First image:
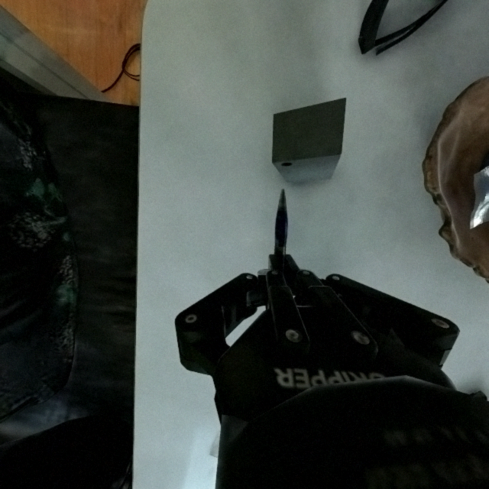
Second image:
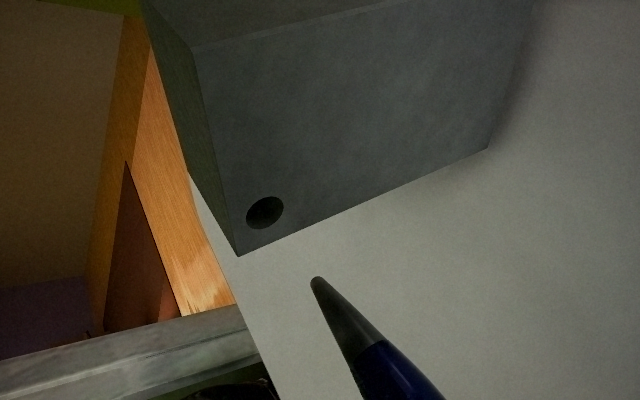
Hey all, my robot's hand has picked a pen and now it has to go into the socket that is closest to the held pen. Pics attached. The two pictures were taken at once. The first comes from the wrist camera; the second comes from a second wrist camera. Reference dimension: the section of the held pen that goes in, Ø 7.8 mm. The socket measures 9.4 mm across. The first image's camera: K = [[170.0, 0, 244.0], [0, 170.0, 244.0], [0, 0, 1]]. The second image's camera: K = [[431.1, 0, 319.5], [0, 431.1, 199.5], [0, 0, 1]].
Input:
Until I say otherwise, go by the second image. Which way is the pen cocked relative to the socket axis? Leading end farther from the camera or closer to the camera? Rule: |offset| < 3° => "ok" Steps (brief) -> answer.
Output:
If it were straight, the pen would be seen about 59° from end-on
It's seen about 60° from end-on
Its rear end leans 60 - 59 = 1° farther from the camera, so its leading end points closer to the camera
=> ok

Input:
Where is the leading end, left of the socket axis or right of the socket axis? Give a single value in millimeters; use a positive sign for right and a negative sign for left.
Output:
0.5

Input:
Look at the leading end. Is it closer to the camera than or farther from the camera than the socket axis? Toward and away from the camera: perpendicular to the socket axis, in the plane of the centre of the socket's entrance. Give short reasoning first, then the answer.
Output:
The second image: leading end at [315, 280], socket at [265, 213]
The first image: leading end at [282, 189], socket at [286, 164]
Let g be the gap along the axis, d the offset away from the second image's camera, and s the offset to the right in the second image
s ≈ 0.5 mm
In the second image it looks 16.8 mm out along the axis: 0.75 g + 0.67 d = 16.8
In the first image it looks -2.3 mm across the axis (right is positive): -0.88 d + 0.47 s = -2.3
Solving: g = 19.8 mm, d = 2.9 mm
=> Farther

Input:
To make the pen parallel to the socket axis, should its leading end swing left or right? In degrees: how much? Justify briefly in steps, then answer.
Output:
Leading end at [315, 280]
20 mm back along its center line: [374, 361]
If it were straight, that would be at [373, 361]
The difference has a component of 1.0 px right
At about 5.82 px/mm, that's 1.0 / 5.82 = 0.2 mm
Its rear end leans asin(0.2 / 20) = 1° that way, so its leading end points left
=> Right, 1°
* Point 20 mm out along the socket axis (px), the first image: [285, 188]
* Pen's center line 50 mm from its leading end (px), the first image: [280, 244]
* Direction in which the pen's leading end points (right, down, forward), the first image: [0.01, -0.99, -0.16]
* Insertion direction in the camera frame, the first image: [0.01, -0.99, -0.14]
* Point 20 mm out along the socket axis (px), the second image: [308, 275]
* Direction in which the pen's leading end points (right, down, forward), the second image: [-0.52, -0.59, 0.62]
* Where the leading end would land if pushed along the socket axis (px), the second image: [271, 218]
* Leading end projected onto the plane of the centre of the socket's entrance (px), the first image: [283, 165]
